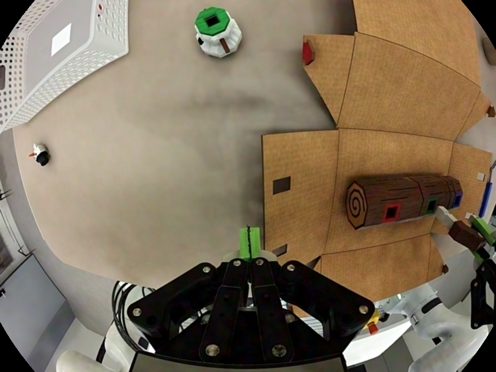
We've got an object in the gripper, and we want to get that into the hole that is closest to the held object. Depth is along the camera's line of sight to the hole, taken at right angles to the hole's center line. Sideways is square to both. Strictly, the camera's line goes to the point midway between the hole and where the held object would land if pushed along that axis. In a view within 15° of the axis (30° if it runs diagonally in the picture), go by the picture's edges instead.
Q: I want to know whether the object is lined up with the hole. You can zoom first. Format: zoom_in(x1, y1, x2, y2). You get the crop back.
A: zoom_in(380, 150, 480, 250)
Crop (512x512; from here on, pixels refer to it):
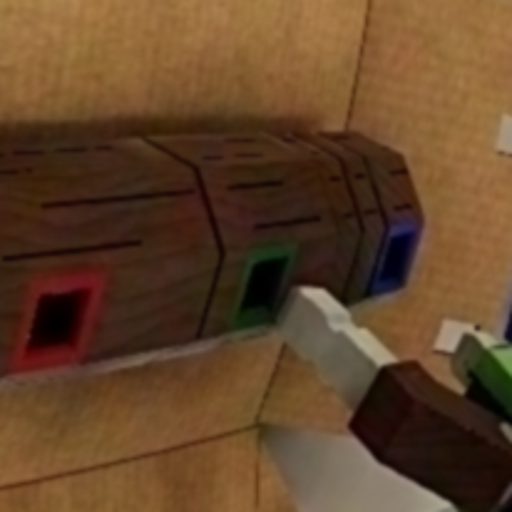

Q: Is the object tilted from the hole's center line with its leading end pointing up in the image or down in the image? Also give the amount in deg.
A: up, 7°

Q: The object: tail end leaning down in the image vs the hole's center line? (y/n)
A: yes

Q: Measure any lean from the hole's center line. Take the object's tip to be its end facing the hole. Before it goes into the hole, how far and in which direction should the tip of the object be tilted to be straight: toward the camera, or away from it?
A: 3° away from the camera

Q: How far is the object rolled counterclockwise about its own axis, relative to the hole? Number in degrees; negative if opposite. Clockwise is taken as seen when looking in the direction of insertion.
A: -6

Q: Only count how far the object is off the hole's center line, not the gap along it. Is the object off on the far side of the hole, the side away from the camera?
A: Yes
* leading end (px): [292, 302]
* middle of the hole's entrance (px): [263, 288]
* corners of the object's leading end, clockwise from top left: [291, 284], [311, 283], [293, 320], [272, 321]
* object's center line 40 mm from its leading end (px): [397, 409]
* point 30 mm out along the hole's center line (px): [347, 349]
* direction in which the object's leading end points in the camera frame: [0.01, -0.48, 0.88]
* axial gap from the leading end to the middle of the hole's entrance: 0.0075 m
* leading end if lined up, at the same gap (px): [283, 302]
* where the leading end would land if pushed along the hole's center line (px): [272, 288]
